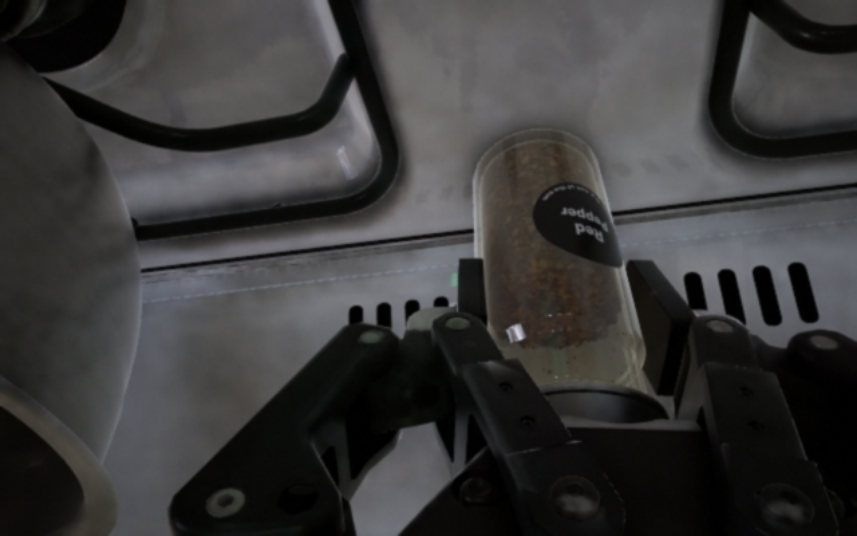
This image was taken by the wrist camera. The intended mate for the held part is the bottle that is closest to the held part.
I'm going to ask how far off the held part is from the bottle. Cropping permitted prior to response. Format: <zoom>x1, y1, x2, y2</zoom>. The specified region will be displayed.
<zoom>400, 236, 700, 536</zoom>
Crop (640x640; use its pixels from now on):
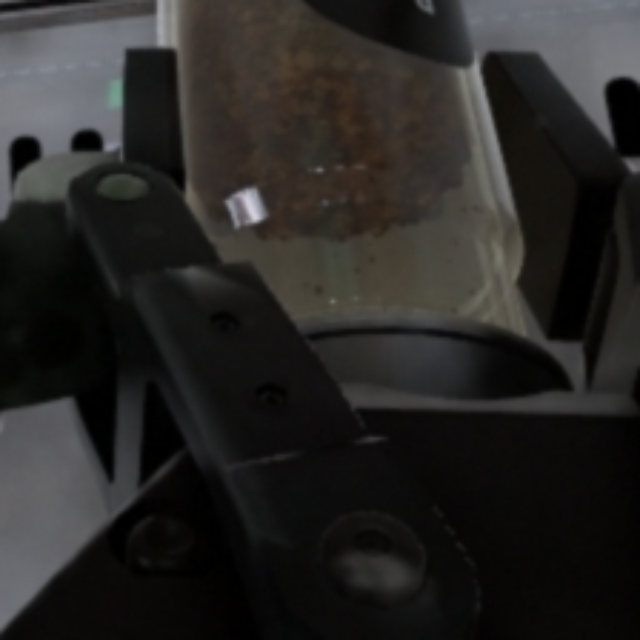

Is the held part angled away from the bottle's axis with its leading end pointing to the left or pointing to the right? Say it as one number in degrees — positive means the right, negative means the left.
+0.3

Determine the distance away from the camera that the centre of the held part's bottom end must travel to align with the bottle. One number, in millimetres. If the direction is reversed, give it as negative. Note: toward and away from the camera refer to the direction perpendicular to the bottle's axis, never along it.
-1.8

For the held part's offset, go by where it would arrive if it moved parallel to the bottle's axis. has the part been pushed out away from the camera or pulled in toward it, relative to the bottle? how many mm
pushed out away from the camera, 1.8 mm

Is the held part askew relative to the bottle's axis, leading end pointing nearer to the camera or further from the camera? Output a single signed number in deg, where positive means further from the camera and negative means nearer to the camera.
-0.3
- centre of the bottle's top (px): [356, 389]
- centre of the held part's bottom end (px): [360, 410]
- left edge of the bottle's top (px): [186, 402]
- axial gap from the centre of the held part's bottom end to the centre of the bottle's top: 1.7 mm
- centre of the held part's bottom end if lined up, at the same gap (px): [358, 403]
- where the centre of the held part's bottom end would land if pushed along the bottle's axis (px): [359, 396]
